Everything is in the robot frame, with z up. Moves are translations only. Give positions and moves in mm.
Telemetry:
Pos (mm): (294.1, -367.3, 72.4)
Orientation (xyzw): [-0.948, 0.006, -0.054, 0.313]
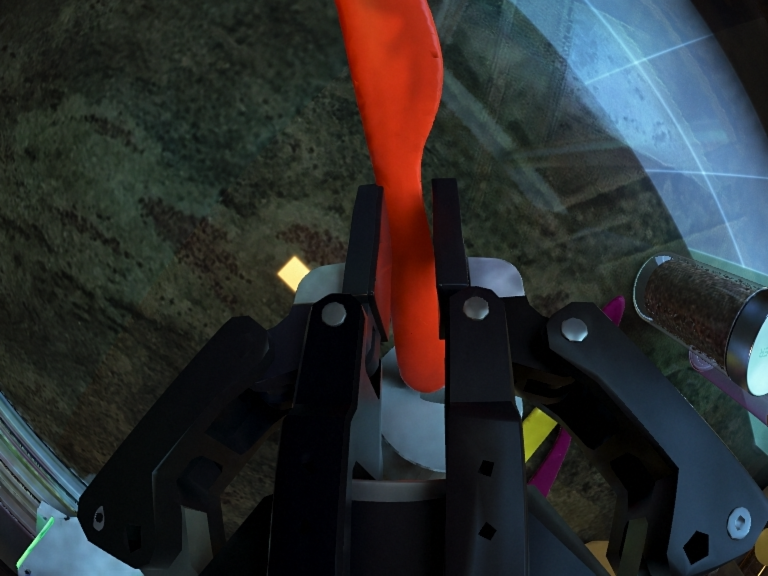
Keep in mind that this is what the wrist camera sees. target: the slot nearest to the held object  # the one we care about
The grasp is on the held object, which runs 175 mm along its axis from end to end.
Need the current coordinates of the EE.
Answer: (294.1, -367.3, 72.4)
